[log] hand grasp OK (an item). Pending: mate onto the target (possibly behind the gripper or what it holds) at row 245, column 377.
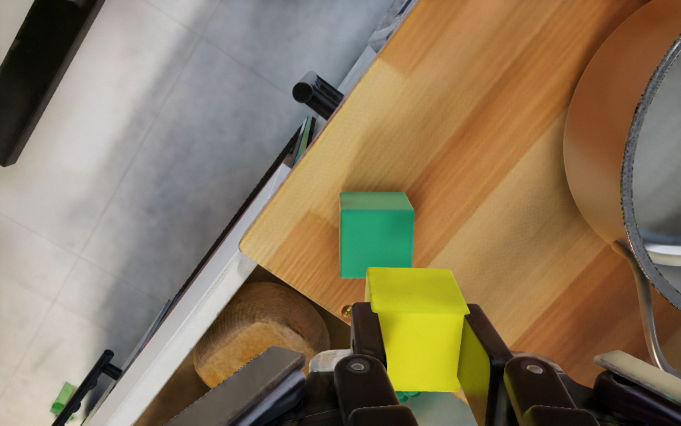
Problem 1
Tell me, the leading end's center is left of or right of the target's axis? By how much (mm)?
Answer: right, 4.3 mm
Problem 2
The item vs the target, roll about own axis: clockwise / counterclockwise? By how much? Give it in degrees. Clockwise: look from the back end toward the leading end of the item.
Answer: clockwise, 1°
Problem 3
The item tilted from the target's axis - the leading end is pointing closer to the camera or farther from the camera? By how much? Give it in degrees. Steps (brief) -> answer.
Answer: Leading end at (405, 304)
20 mm back along its center line: (413, 336)
If it were straight, that would be at (414, 332)
The difference has a component of 3.0 px farther from the camera
At about 2.78 px/mm, that's 3.0 / 2.78 = 1.1 mm
Its back end leans asin(1.1 / 20) = 3° that way, so its leading end points closer to the camera
=> closer, 3°
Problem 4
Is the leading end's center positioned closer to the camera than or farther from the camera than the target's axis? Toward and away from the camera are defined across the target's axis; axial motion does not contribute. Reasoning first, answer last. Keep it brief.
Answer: Leading end at (405, 304), target at (377, 245)
Gap along the axis ≈ 28.5 mm
Pushed straight on, it lands at (395, 271)
Its miss has a component of 30.3 px farther from the camera
Scale that way ≈ 2.31 px/mm
Offset = 30.3 / 2.31 = 13.1 mm
=> farther
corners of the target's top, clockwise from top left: (341, 210), (415, 210), (411, 278), (340, 278)
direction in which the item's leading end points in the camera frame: [-0.01, -0.35, 0.94]
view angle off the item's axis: 31°
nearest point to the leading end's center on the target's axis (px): (384, 274)
